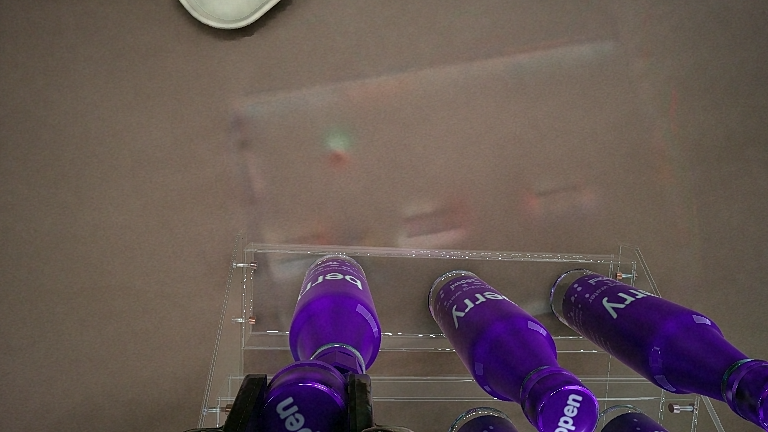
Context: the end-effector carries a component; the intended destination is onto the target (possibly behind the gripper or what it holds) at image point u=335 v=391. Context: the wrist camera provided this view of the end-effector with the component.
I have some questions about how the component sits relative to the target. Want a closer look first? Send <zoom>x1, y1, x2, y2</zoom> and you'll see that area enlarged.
<zoom>200, 242, 390, 432</zoom>
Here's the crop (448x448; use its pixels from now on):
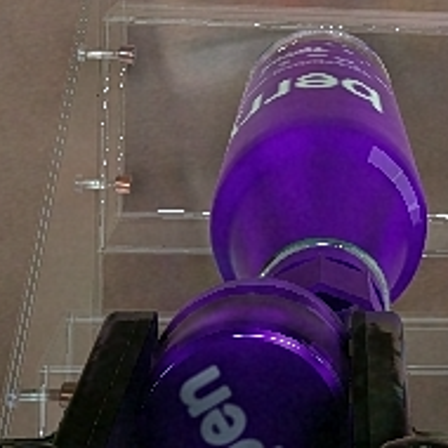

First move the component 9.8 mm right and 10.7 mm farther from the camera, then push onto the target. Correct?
Not yet. Swing the component's tail end 2 degrees right and 5 degrees farther from the camera, pivoting on its leading end. Then make that move, and slide it straight on.
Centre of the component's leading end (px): (255, 380)
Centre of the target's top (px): (320, 351)
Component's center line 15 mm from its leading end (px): (244, 427)
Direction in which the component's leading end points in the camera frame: [-0.07, -0.01, 1.00]
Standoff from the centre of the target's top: 31.8 mm
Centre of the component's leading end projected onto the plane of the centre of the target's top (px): (265, 289)
